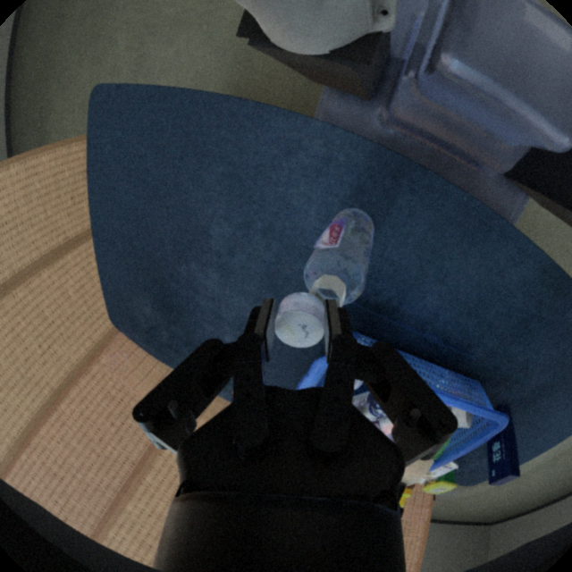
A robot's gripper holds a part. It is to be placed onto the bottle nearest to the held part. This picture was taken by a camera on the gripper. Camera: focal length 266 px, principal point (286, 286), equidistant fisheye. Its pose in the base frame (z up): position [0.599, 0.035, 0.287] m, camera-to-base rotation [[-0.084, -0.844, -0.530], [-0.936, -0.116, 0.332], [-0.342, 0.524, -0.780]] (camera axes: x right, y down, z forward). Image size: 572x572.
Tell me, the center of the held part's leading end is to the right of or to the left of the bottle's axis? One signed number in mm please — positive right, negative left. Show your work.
Leading end at (302, 310), bottle at (324, 301)
Gap along the axis ≈ 17.4 mm
Pushed straight on, it lands at (309, 297)
Its miss has a component of 16.1 px left
Scale that way ≈ 1.32 px/mm
Offset = 16.1 / 1.32 = 12.2 mm
Answer: -12.2
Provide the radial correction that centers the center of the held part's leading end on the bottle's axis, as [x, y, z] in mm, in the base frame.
[-2.0, -12.3, 0.0]
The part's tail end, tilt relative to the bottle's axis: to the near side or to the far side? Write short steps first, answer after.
If it were straight, the part would be seen about 42° from end-on
It's seen about 38° from end-on
Its tail end leans 42 - 38 = 4° to the near side, so its leading end points to the far side
Answer: near side
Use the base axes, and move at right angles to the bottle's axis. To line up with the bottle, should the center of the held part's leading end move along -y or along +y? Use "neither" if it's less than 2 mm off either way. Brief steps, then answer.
Move right ≈ 12.2 mm, along [-0.35, -0.94, 0.00]
Move to the far side ≈ -2.5 mm, along [-0.94, 0.35, 0.00]
y: 12.2 × -0.94 + -2.5 × 0.35 = -12.3 mm
Answer: -y
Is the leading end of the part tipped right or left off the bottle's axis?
left
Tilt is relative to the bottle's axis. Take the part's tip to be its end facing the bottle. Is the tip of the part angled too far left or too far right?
Too far left
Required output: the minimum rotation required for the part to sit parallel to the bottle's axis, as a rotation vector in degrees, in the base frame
[-11, -1, 0]
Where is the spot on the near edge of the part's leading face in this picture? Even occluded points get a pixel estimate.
(309, 292)
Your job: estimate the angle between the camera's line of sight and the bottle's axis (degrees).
38°
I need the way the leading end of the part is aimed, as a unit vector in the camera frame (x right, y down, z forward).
[0.15, -0.52, 0.84]
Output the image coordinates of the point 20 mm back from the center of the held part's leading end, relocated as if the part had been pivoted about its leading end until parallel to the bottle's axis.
(293, 329)
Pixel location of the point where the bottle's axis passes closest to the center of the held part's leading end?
(319, 315)
